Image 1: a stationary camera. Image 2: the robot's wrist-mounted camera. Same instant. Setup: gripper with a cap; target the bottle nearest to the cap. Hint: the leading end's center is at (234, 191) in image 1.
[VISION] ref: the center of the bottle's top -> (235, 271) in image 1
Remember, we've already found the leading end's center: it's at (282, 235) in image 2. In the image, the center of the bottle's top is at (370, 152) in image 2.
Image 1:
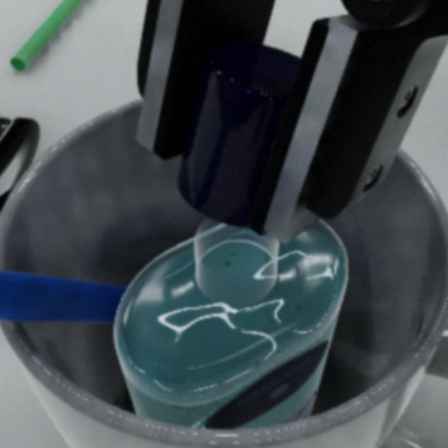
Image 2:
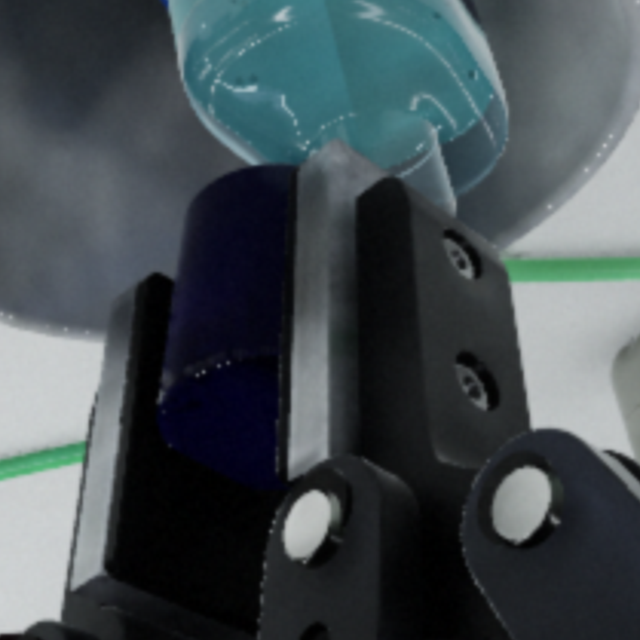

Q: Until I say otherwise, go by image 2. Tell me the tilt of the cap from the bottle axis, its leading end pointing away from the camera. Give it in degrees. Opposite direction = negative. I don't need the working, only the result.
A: 17

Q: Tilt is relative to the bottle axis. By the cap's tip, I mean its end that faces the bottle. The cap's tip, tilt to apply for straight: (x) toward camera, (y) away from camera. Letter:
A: x

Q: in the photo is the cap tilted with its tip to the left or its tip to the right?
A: right

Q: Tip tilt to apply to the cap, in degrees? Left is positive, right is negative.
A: +9°

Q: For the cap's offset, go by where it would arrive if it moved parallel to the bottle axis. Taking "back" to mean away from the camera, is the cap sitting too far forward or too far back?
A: too far forward

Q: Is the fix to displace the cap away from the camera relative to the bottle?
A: Yes

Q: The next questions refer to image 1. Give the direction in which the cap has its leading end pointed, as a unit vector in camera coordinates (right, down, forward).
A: [-0.32, 0.81, 0.50]

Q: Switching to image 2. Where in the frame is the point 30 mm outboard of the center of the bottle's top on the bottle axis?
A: (427, 387)

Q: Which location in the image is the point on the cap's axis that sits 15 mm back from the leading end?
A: (278, 339)

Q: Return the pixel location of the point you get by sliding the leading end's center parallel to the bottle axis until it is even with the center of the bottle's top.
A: (268, 164)

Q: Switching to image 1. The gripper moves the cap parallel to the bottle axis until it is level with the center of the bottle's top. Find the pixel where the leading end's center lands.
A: (234, 223)

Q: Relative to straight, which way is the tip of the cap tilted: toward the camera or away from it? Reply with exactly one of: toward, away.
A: toward

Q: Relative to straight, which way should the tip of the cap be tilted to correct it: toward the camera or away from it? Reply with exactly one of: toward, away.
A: away
